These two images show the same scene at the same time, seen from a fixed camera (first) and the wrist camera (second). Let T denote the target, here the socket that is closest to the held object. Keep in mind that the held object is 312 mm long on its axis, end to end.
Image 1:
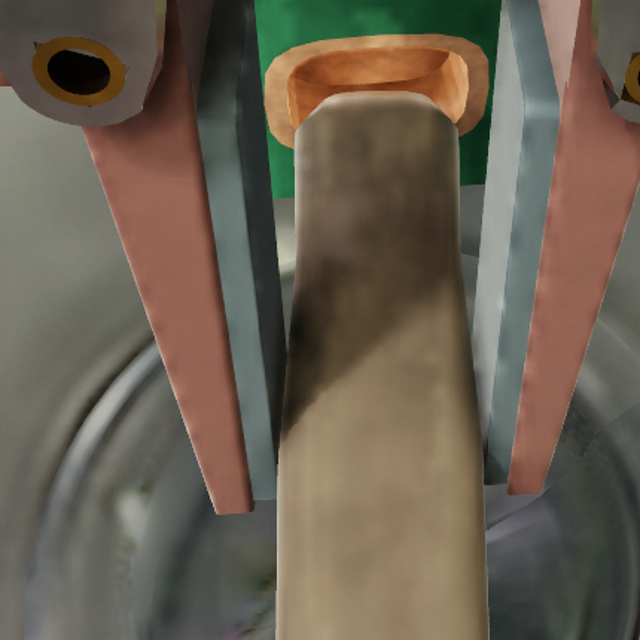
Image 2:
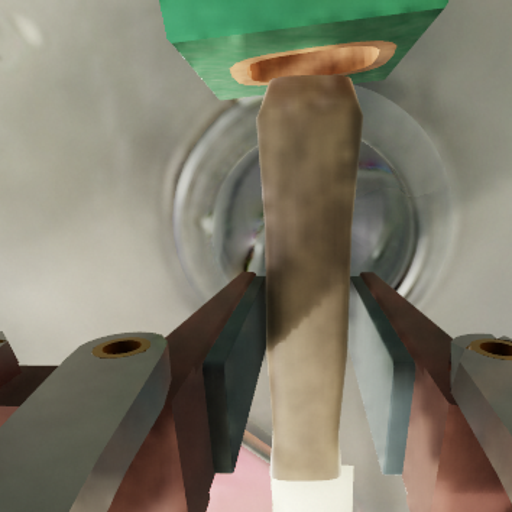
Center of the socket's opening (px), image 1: (379, 95)
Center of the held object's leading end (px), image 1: (378, 116)
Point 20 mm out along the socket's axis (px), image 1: (396, 183)
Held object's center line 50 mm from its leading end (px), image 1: (382, 360)
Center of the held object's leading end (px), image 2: (310, 78)
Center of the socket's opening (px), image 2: (311, 65)
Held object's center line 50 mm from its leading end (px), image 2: (308, 296)
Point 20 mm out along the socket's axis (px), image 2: (320, 167)
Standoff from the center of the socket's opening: 2 mm
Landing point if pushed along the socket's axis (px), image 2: (309, 70)
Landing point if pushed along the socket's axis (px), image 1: (376, 110)
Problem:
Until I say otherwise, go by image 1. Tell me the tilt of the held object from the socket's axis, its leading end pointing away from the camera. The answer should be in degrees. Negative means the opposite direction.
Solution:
4
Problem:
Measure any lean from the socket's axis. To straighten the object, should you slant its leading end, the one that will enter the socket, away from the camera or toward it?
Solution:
toward
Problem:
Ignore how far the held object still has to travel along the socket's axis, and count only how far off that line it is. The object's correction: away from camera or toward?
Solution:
Toward the camera.
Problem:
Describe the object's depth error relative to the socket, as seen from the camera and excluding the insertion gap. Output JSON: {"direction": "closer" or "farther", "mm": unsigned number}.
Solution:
{"direction": "farther", "mm": 3}
